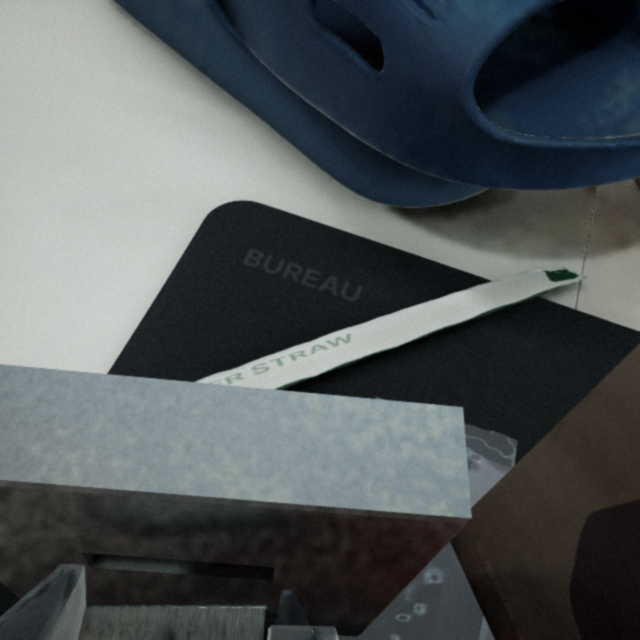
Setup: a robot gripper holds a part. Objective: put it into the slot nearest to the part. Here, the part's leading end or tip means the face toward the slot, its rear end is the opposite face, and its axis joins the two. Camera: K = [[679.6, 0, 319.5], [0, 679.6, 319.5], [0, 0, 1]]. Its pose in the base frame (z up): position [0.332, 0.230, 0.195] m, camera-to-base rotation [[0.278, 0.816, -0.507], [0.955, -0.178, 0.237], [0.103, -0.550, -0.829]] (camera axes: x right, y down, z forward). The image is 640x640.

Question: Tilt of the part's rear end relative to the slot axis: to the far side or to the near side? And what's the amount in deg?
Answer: near side, 2 degrees
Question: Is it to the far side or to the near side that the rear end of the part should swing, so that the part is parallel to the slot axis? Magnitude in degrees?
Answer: far side, 2 degrees
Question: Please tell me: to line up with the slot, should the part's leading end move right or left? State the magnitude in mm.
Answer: left, 0.2 mm
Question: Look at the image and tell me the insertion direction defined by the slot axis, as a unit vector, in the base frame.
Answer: [-0.95, 0.32, 0.00]
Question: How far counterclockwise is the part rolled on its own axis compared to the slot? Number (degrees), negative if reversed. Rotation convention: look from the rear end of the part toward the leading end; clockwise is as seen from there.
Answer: 19
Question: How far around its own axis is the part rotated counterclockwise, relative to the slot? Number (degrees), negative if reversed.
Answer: 19
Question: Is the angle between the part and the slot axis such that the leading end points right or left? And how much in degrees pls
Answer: right, 1 degree
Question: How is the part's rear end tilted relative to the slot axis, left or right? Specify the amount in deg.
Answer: left, 1 degree
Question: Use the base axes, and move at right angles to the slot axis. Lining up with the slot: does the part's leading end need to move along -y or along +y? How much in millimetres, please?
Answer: -y, 2.2 mm
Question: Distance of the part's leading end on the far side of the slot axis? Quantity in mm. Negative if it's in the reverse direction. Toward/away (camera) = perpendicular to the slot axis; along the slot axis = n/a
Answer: -20.4
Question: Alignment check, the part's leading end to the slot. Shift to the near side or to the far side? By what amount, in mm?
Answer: far side, 20.4 mm
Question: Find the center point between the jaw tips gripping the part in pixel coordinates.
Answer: (172, 615)
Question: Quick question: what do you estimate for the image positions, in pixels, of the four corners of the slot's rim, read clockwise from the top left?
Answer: (80, 552), (275, 567), (272, 580), (90, 567)
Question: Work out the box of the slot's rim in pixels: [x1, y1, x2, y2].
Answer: [80, 552, 275, 580]
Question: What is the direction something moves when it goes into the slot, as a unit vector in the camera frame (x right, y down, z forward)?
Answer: [0.05, -0.83, 0.56]
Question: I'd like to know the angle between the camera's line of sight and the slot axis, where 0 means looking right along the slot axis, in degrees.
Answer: 77 degrees
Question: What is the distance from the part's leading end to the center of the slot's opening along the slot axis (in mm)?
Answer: 10.8 mm
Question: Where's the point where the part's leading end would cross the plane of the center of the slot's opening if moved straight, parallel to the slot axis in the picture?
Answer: (186, 536)
